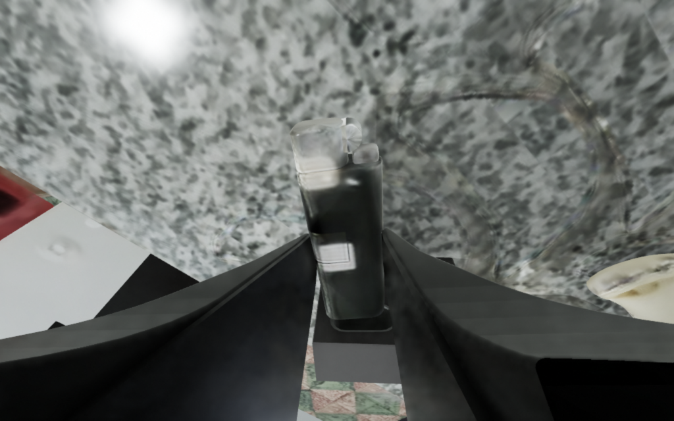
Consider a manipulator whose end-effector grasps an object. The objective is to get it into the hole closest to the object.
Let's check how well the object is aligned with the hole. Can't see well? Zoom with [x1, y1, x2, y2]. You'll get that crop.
[190, 90, 500, 400]
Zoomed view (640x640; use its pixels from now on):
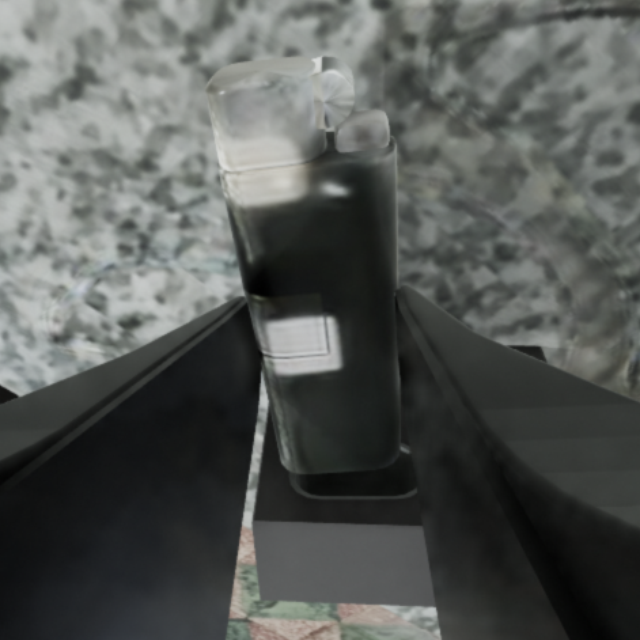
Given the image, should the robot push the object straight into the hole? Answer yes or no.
No. Tilt the object's tail end 5 degrees right and 4 degrees away from the camera, pivoting on its leading end. Shift the object 4 mm right and 2 mm toward the camera. Then push it straight in.
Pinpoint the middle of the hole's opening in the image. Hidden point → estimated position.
(358, 468)
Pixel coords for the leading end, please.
(340, 449)
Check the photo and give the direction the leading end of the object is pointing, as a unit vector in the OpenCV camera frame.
[0.11, 0.81, 0.57]
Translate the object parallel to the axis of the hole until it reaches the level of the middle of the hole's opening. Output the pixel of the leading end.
(340, 459)
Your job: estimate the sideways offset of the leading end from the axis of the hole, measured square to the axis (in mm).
4 mm
